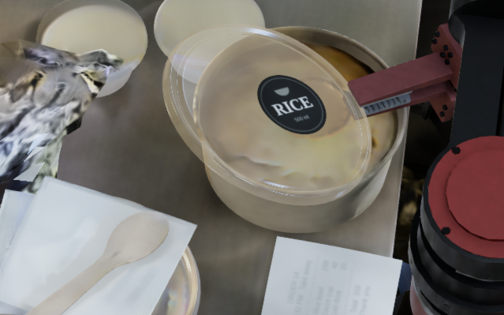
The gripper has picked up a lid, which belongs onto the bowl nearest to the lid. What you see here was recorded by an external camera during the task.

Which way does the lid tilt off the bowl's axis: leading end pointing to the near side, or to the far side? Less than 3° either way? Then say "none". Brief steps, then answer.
Leading end at [267, 113]
10 mm back along its center line: [273, 104]
If it were straight, that would be at [267, 104]
The difference has a component of 1.4 px to the far side
At about 1.21 px/mm, that's 1.4 / 1.21 = 1.2 mm
Its back end leans asin(1.2 / 10) = 7° that way, so its leading end points to the near side
So: Near side

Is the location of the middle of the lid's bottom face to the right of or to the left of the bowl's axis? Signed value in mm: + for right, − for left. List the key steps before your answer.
Leading end at [267, 113], bowl at [299, 107]
Gap along the axis ≈ 40.9 mm
Pushed straight on, it lands at [264, 150]
Its miss has a component of 31.5 px left
Scale that way ≈ 1.49 px/mm
Offset = 31.5 / 1.49 = 21.1 mm
So: -21.1

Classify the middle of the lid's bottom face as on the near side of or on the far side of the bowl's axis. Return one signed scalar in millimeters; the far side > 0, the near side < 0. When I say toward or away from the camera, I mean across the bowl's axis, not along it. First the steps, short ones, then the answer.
Leading end at [267, 113], bowl at [299, 107]
Gap along the axis ≈ 40.9 mm
Pushed straight on, it lands at [264, 150]
Its miss has a component of 45.8 px to the near side
Scale that way ≈ 1.18 px/mm
Offset = 45.8 / 1.18 = 38.8 mm
So: -38.8

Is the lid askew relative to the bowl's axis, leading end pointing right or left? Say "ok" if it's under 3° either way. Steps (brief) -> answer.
Leading end at [267, 113]
10 mm back along its center line: [273, 104]
If it were straight, that would be at [267, 104]
The difference has a component of 5.7 px right
At about 1.53 px/mm, that's 5.7 / 1.53 = 3.7 mm
Its back end leans asin(3.7 / 10) = 22° that way, so its leading end points left
So: Left

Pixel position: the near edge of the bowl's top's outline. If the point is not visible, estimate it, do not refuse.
[293, 194]

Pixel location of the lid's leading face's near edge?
[265, 199]

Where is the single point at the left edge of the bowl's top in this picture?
[193, 99]

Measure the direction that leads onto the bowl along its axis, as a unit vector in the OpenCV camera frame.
[0.01, 0.62, 0.78]

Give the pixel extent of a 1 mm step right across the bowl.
1.5
